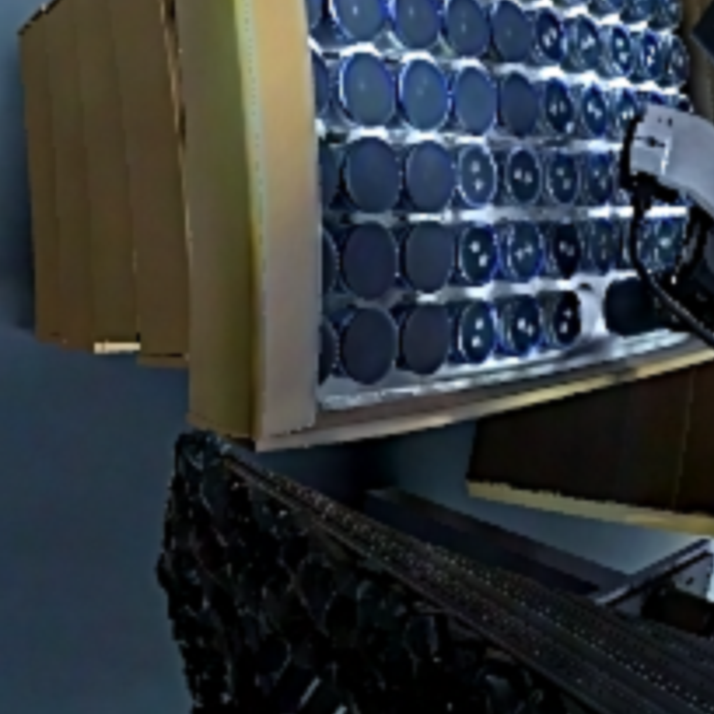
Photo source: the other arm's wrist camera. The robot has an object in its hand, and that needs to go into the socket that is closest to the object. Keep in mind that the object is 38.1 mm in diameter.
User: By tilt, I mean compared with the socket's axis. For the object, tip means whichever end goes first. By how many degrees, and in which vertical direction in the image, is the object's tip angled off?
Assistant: 13° down
